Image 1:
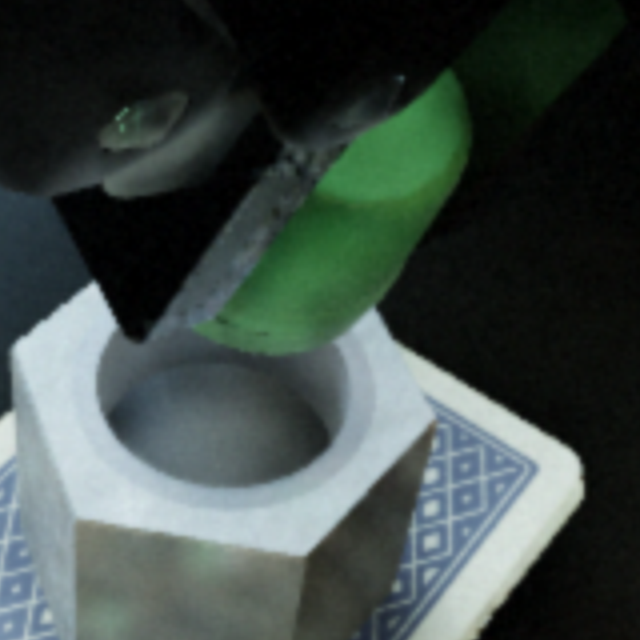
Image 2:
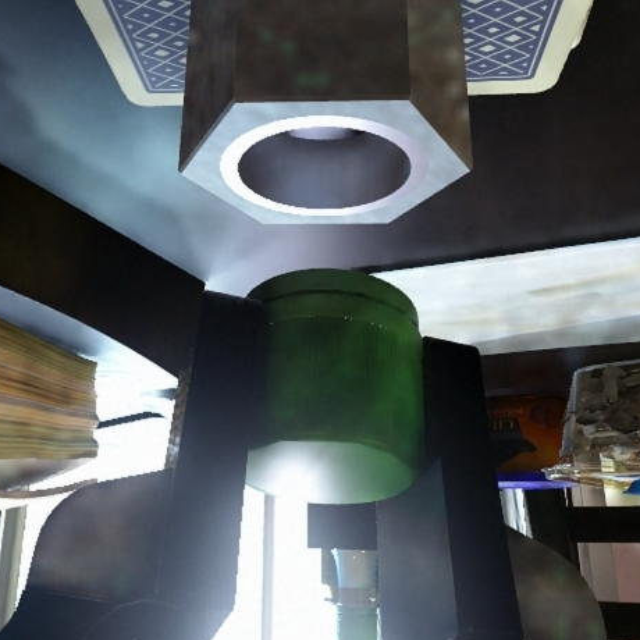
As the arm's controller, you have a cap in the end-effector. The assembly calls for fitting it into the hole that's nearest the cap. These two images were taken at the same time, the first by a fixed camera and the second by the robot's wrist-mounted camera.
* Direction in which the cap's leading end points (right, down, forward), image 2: [0.06, -0.83, 0.56]
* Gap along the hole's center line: 24.2 mm

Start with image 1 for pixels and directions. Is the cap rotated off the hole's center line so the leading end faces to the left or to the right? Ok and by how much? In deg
Left, 14°

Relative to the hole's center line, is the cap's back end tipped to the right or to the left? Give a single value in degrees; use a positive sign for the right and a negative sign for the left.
14
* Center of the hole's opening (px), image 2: (323, 172)
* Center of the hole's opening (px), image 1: (224, 381)
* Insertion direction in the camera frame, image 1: [-0.09, 0.66, 0.74]
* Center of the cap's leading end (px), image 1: (252, 237)

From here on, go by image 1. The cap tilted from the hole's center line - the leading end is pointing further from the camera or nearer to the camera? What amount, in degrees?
Further, 8°
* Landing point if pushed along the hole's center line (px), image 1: (234, 396)
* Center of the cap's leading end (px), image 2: (328, 319)
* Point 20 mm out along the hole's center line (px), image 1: (237, 252)

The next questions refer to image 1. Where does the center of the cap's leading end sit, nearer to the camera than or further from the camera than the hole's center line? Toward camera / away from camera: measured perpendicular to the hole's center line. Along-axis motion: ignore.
Nearer

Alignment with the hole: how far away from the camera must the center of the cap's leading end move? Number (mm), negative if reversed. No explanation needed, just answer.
1.8
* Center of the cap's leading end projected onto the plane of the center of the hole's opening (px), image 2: (328, 166)
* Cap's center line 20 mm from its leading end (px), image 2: (323, 455)

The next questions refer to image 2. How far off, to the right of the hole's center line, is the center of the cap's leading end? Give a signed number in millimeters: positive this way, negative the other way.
0.7

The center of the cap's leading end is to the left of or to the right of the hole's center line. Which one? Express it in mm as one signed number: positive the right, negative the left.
0.7
